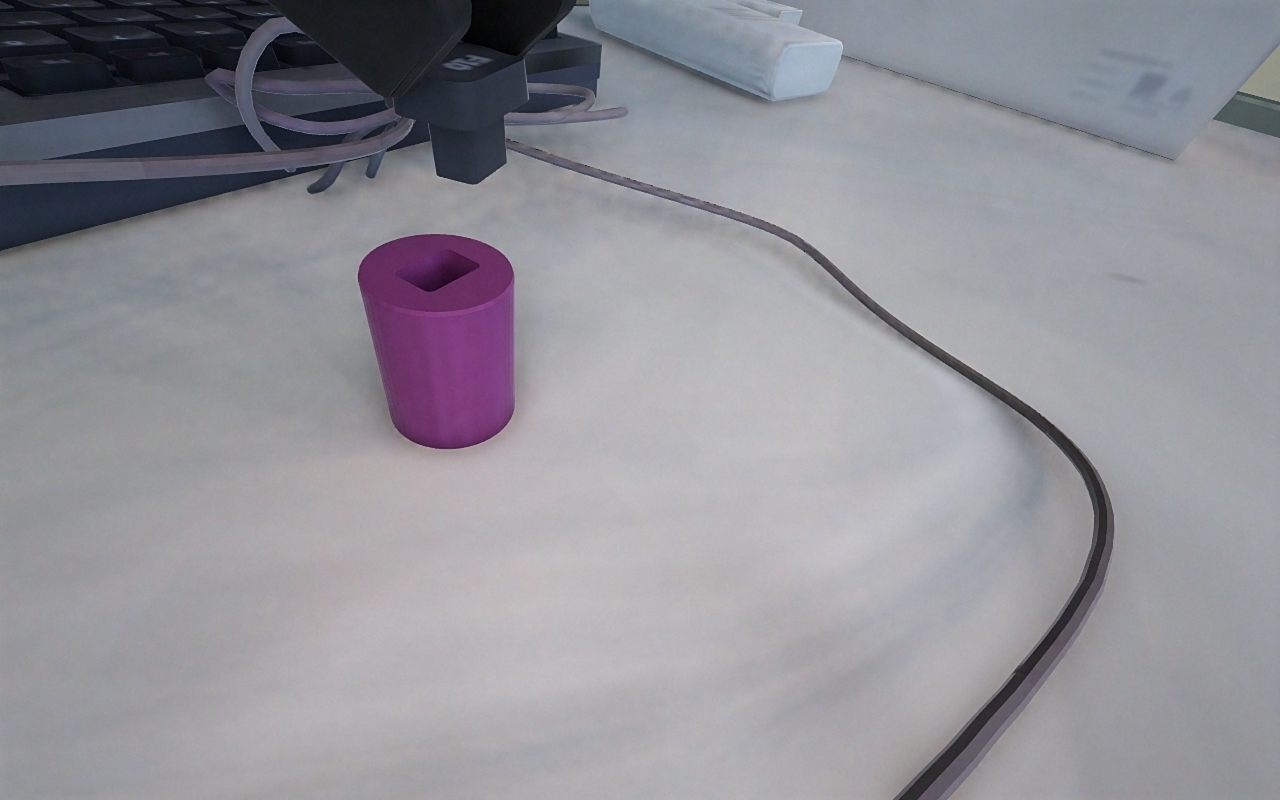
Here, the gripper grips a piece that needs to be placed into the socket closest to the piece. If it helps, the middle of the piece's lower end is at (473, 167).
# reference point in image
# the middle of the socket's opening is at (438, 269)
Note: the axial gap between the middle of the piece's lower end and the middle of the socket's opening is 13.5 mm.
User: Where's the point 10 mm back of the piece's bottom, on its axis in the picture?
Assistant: (462, 76)
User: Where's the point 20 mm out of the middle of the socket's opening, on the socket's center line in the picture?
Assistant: (420, 111)
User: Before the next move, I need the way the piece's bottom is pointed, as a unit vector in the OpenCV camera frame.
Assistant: [-0.11, 0.70, 0.71]
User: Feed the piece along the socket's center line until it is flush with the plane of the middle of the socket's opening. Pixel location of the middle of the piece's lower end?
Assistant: (478, 264)
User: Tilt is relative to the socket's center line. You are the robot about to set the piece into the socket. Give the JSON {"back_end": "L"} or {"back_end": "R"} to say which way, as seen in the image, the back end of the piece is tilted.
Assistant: {"back_end": "L"}
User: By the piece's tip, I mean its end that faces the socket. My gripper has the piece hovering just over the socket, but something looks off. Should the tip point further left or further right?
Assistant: Further left.
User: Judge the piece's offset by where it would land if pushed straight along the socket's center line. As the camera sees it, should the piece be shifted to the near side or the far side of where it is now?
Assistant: the near side
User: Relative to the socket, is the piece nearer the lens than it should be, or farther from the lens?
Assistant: Farther
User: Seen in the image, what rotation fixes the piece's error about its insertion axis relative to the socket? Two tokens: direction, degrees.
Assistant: clockwise 13
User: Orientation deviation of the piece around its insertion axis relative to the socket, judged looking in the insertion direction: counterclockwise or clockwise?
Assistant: counterclockwise
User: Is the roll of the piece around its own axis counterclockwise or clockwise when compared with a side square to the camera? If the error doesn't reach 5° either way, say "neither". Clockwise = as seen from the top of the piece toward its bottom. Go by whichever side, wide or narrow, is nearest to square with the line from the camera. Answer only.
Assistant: clockwise
